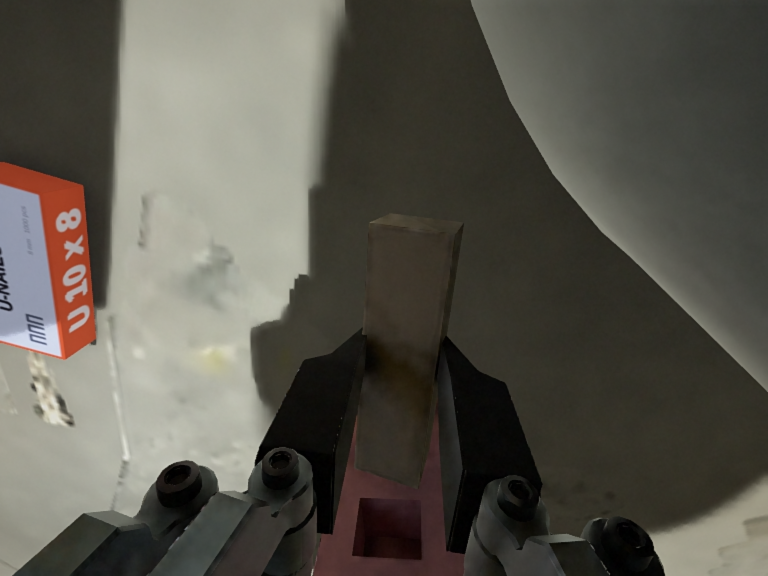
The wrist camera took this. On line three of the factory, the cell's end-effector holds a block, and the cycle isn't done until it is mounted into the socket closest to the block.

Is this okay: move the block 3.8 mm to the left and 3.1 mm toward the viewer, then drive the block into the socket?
Not yet. Swing the block's rear end 8° to the left and 6° toward the viewer, pivoting on its leading end. Twist it 14° anticlockwise, as seen from its rear end. Then make that move, and guide it straight in.

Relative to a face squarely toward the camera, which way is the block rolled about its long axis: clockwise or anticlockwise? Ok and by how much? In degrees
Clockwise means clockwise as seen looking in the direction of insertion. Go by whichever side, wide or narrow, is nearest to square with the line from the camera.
clockwise, 12°

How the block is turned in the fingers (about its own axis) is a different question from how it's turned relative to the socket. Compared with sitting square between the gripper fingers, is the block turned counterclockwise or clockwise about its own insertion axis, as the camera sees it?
Clockwise

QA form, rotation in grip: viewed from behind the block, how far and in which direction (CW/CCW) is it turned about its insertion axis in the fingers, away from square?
13° CW

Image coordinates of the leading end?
(393, 458)

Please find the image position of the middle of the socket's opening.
(388, 526)

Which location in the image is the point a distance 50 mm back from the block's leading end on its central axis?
(407, 332)

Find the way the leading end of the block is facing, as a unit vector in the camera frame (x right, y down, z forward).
[-0.08, 0.93, 0.35]

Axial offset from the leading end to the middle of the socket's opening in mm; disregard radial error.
35.3 mm

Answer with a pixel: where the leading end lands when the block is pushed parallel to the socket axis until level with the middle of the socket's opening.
(397, 517)

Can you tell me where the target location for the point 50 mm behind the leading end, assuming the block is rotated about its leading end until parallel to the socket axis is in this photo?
(385, 343)
